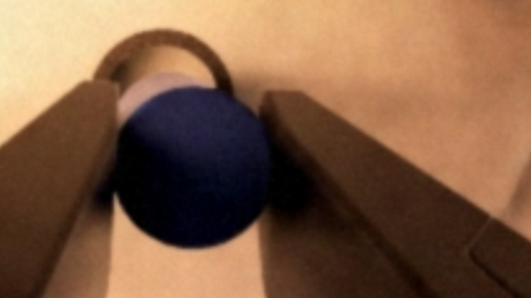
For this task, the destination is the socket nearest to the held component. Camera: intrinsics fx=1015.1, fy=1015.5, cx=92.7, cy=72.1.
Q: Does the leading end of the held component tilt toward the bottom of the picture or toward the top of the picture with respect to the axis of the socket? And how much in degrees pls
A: down, 6°
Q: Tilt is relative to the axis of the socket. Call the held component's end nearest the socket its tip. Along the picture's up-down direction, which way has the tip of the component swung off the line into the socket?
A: Downward
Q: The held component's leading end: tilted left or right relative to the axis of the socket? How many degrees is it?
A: right, 1°
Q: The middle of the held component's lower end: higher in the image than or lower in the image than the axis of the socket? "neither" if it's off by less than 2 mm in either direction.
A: lower
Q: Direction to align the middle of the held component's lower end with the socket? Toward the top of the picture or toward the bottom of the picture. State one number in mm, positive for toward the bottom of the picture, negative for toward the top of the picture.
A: -3
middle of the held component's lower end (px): [168, 126]
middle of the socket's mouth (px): [161, 101]
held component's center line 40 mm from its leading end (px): [188, 157]
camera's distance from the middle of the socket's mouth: 15.4 cm
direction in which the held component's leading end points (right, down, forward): [0.02, -0.03, 1.00]
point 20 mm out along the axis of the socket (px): [170, 127]
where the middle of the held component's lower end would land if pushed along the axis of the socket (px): [165, 118]
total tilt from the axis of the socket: 6°
